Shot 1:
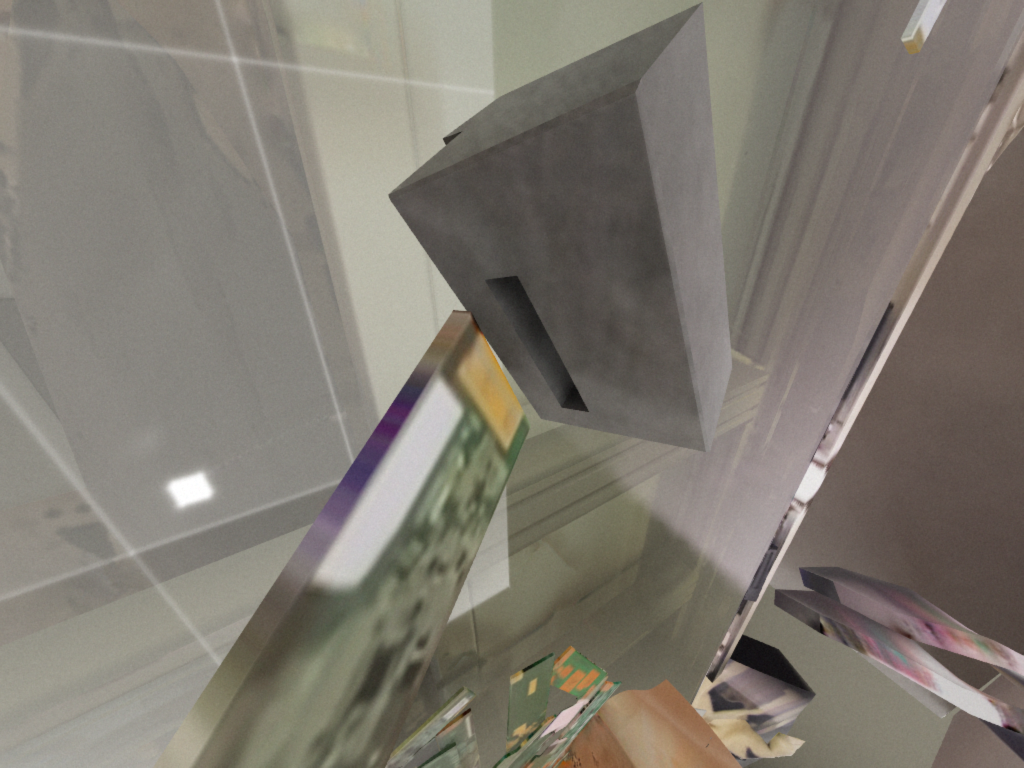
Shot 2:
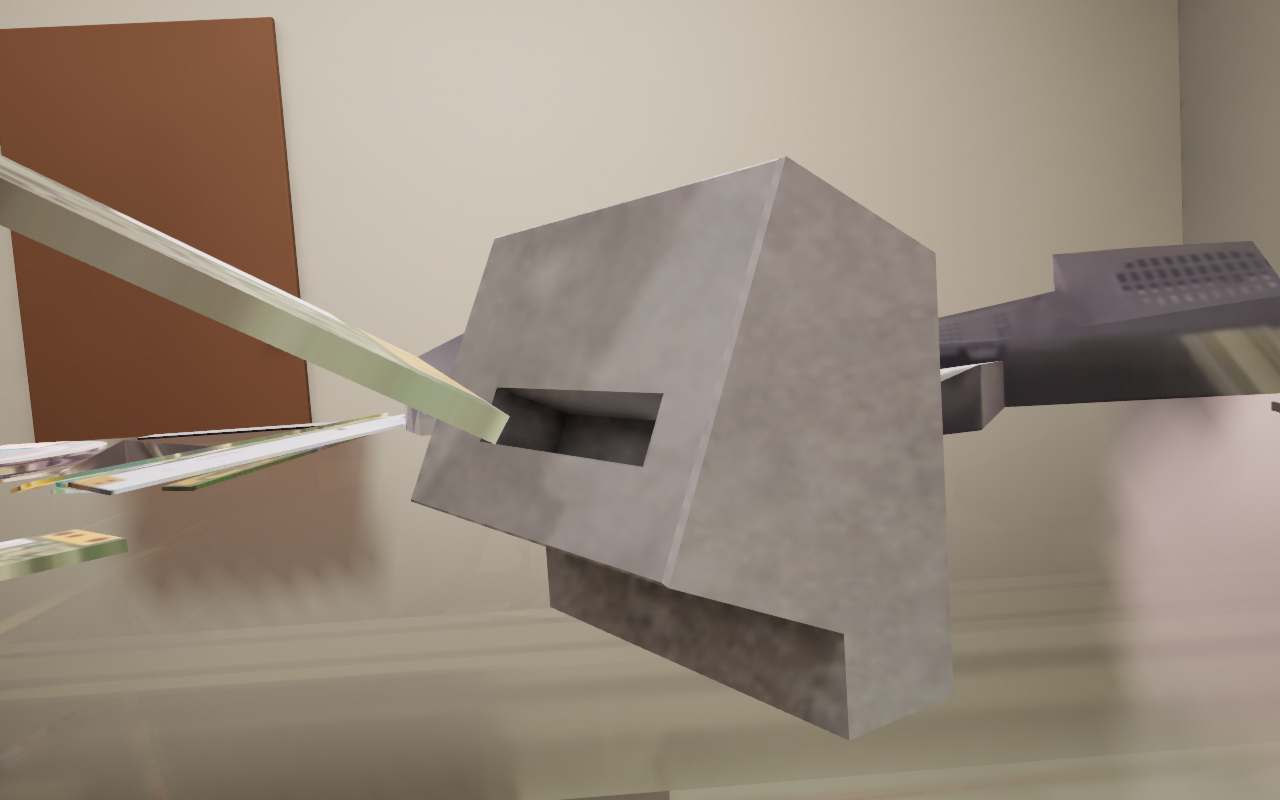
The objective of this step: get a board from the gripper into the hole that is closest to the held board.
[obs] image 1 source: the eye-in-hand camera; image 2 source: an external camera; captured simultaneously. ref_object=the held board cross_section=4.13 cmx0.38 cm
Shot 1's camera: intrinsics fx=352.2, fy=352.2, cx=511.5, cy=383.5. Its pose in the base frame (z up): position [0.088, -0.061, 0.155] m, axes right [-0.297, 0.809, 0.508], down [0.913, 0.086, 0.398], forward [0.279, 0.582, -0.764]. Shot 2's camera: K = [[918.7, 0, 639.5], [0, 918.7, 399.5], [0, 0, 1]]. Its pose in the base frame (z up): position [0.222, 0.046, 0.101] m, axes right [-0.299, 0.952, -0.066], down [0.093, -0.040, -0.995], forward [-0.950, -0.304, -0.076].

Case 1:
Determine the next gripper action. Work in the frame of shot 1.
Tilt the board's back end 5 degrees left, pivoting on its leading end. Twist it 12 degrees counterclockwise, as seen from its back end. Shift the board 5.8 mm right and 5.0 mm away from the camera. Then push it straight in.
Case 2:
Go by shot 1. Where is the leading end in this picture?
(500, 377)
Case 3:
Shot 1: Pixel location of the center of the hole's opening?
(543, 354)
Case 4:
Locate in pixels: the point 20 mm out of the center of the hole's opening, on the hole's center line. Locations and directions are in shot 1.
(505, 419)
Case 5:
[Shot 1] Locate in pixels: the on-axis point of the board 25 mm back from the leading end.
(447, 483)
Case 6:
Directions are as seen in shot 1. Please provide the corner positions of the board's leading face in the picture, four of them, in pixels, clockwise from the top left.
(455, 306), (473, 307), (531, 426), (518, 422)
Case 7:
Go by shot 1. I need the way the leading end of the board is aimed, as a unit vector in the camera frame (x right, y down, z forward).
[0.38, -0.80, 0.47]
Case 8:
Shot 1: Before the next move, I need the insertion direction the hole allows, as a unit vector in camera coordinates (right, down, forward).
[0.47, -0.77, 0.44]
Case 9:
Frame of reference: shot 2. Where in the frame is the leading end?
(446, 391)
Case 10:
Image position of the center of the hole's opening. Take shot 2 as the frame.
(558, 420)
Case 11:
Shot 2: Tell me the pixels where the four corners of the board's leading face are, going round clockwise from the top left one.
(408, 350), (509, 416), (495, 444), (397, 372)
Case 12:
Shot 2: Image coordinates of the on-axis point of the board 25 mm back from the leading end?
(274, 311)
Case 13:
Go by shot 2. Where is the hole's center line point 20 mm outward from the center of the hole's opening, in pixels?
(429, 374)
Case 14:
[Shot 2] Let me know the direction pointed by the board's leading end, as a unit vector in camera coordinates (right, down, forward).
[0.73, 0.39, 0.55]
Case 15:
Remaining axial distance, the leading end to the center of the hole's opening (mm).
14.1 mm
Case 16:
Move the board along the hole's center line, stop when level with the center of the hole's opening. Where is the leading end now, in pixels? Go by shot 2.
(532, 421)
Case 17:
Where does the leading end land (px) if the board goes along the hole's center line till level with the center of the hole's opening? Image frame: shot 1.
(529, 332)
